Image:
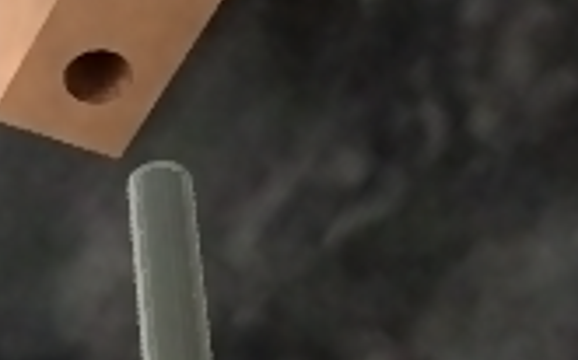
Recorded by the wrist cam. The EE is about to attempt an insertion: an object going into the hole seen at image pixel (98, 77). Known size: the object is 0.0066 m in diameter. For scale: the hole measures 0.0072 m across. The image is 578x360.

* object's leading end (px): (159, 184)
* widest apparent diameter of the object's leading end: 64 px
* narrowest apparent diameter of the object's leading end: 46 px
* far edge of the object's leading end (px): (161, 206)
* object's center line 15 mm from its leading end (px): (170, 290)
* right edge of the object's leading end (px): (191, 181)
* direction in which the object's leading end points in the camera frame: [-0.06, -0.78, 0.63]
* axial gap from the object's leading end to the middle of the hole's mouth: 8.6 mm
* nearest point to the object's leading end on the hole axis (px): (103, 134)
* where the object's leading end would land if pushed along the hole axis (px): (153, 127)
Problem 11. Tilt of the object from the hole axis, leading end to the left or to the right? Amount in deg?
0°
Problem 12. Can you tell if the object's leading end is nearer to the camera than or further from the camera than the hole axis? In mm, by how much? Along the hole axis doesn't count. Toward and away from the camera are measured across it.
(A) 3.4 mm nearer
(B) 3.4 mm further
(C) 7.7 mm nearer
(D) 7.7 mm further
D
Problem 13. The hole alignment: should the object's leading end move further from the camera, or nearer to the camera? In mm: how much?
nearer, 7.7 mm
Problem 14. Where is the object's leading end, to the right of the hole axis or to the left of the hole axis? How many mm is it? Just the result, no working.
right, 5.2 mm
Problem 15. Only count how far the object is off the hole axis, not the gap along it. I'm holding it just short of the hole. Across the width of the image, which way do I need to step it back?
To the left.
